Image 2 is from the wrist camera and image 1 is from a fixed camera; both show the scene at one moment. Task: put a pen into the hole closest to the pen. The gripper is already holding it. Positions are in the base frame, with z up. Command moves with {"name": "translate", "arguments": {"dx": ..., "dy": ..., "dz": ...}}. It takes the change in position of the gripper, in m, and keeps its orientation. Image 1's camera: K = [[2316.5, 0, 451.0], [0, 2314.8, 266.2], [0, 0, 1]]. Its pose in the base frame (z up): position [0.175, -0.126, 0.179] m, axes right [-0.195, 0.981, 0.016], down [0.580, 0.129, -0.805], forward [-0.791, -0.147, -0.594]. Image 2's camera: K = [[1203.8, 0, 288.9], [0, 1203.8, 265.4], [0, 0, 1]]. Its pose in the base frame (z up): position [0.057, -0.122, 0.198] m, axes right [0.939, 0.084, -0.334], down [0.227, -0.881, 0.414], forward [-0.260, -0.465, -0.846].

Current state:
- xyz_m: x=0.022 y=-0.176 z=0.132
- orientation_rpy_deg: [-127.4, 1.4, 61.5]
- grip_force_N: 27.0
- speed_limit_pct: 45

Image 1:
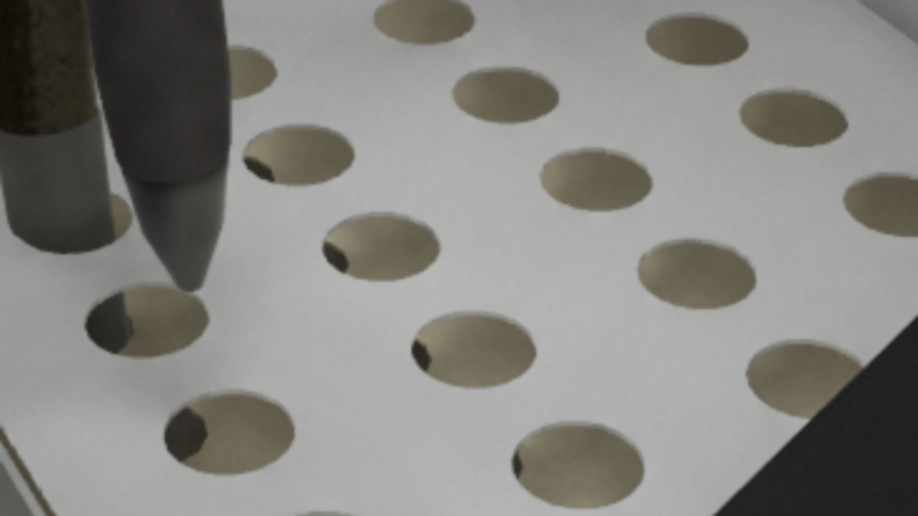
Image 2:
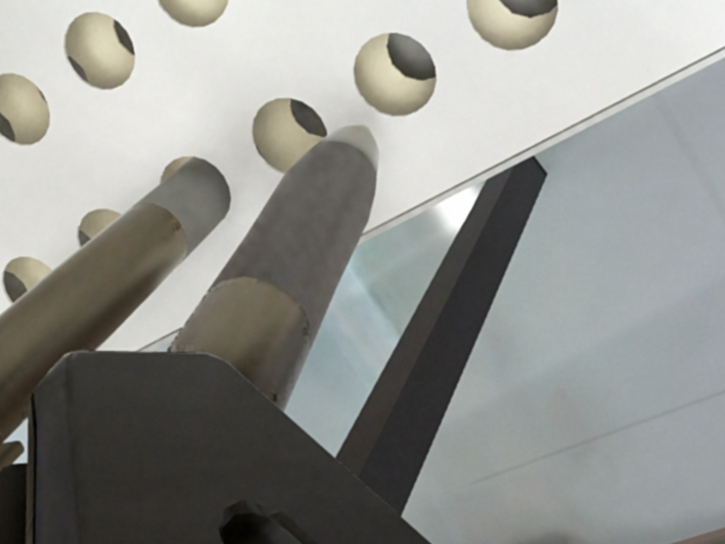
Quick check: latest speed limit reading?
45%

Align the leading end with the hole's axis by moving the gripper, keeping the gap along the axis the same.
{"name": "translate", "arguments": {"dx": -0.001, "dy": 0.003, "dz": 0.000}}
